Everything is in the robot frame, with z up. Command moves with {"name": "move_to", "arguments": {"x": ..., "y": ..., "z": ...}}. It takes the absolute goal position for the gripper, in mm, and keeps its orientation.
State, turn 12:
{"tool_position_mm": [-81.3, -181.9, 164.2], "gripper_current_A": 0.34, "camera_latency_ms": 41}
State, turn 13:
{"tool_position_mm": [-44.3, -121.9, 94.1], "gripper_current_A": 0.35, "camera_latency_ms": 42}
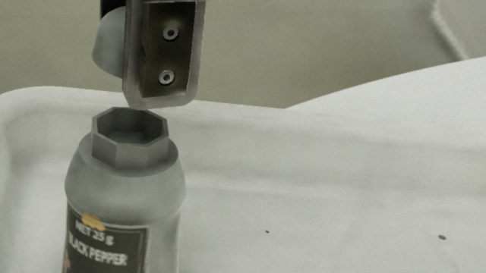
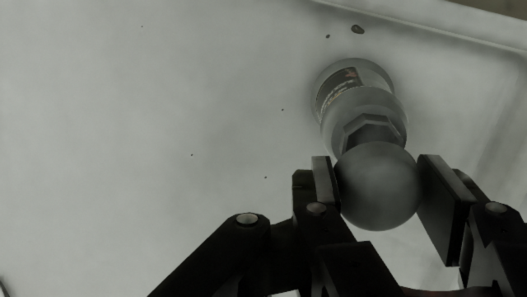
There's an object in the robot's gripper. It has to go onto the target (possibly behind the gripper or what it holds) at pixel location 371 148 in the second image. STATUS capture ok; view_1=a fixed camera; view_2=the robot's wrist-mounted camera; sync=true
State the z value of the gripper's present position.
94.1

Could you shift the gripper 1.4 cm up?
{"name": "move_to", "arguments": {"x": -44.3, "y": -121.9, "z": 108.1}}

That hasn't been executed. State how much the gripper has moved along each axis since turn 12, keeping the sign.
[37.0, 60.0, -70.1]
